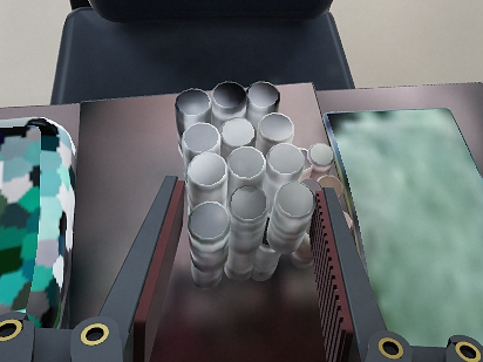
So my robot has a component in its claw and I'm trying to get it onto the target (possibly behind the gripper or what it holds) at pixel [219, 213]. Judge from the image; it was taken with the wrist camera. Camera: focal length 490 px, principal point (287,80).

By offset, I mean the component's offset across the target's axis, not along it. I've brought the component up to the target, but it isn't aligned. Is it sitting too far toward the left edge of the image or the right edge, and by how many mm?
The right edge, 8.5 mm
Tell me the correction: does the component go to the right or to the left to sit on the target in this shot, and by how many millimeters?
To the left, 8.5 millimeters
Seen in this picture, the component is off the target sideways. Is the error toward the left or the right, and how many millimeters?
Toward the right, 8.5 mm
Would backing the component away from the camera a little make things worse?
No
